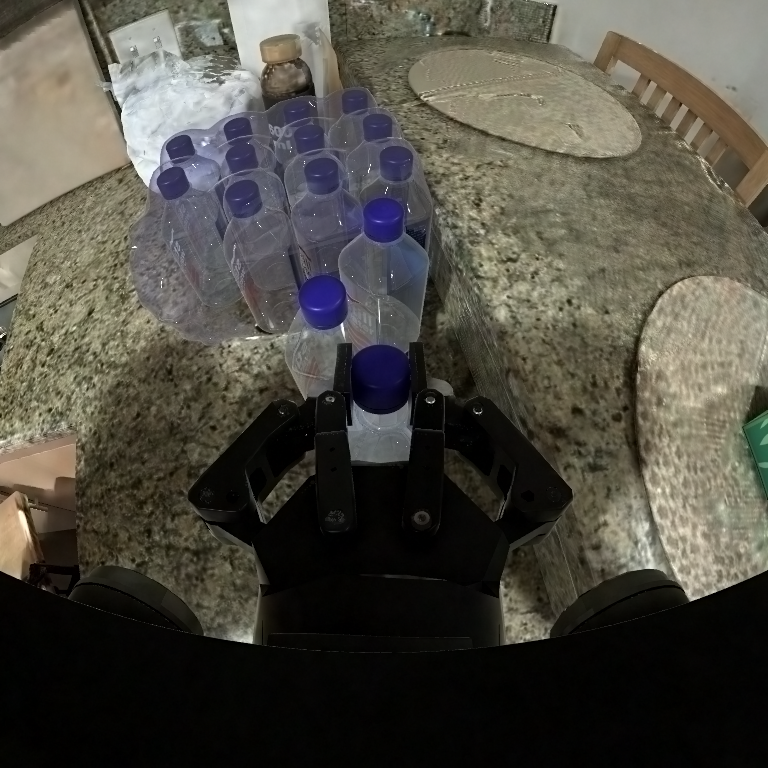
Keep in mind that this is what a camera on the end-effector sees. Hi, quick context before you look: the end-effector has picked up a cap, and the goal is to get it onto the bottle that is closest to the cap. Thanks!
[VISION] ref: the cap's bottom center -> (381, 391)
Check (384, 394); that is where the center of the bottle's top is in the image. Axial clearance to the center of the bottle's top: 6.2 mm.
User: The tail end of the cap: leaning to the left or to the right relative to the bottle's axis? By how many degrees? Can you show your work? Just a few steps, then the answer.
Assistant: Bottom at (381, 391)
20 mm back along its center line: (380, 363)
If it were straight, that would be at (380, 373)
The difference has a component of 0.3 px to the left
At about 2.19 px/mm, that's 0.3 / 2.19 = 0.1 mm
Its tail end leans asin(0.1 / 20) = 0° that way
So: 0°
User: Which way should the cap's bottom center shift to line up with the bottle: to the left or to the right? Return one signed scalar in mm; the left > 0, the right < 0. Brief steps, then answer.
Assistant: Bottom at (381, 391), bottle at (384, 394)
Gap along the axis ≈ 6.2 mm
Pushed straight on, it lands at (381, 395)
Its miss has a component of 3.5 px to the left
Scale that way ≈ 1.95 px/mm
Offset = 3.5 / 1.95 = 1.8 mm
So: -1.8
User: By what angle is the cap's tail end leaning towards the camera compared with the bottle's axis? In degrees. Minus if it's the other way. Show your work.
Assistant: Bottom at (381, 391)
20 mm back along its center line: (380, 363)
If it were straight, that would be at (380, 373)
The difference has a component of 10.8 px further from the camera
At about 1.97 px/mm, that's 10.8 / 1.97 = 5.5 mm
Its tail end leans asin(5.5 / 20) = 16° that way, so its bottom points nearer to the camera
So: -16
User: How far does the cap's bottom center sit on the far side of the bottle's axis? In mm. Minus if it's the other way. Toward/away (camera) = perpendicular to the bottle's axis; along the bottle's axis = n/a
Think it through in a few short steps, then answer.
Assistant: Bottom at (381, 391), bottle at (384, 394)
Gap along the axis ≈ 6.2 mm
Pushed straight on, it lands at (381, 395)
Its miss has a component of 1.1 px nearer to the camera
Scale that way ≈ 1.81 px/mm
Offset = 1.1 / 1.81 = 0.6 mm
So: -0.6
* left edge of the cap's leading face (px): (351, 391)
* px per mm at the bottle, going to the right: 1.9
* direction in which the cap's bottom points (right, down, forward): [0.01, 0.64, 0.77]
